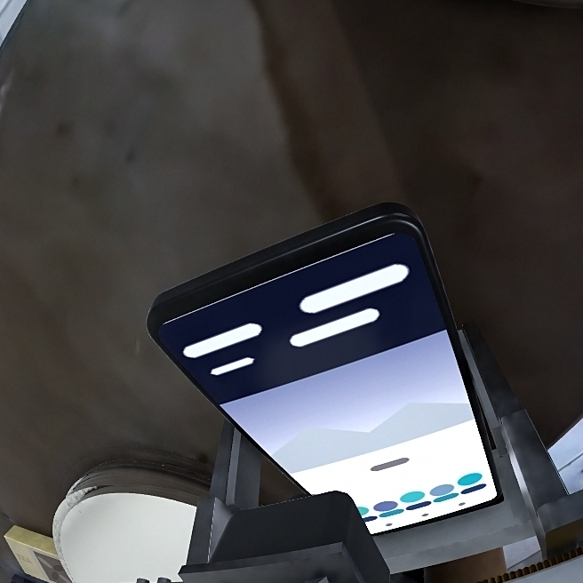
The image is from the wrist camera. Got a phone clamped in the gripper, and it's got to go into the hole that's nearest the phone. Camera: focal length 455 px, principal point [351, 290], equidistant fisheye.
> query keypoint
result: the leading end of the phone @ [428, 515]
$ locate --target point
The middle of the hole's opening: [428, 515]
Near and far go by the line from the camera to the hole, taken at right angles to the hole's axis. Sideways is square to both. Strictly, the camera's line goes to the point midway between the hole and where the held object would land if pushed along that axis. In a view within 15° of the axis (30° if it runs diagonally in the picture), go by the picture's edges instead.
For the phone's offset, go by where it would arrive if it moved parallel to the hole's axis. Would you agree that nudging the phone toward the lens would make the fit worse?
Yes
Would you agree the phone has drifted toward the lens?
Yes
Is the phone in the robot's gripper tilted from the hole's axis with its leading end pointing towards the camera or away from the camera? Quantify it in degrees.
Away, 3°
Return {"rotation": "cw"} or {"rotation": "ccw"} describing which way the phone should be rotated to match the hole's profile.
{"rotation": "cw"}
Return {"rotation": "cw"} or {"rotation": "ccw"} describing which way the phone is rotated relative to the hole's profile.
{"rotation": "ccw"}
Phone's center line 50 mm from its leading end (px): [401, 476]
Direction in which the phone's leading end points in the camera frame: [0.36, 0.72, 0.60]
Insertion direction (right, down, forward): [0.36, 0.75, 0.55]
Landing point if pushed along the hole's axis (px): [430, 517]
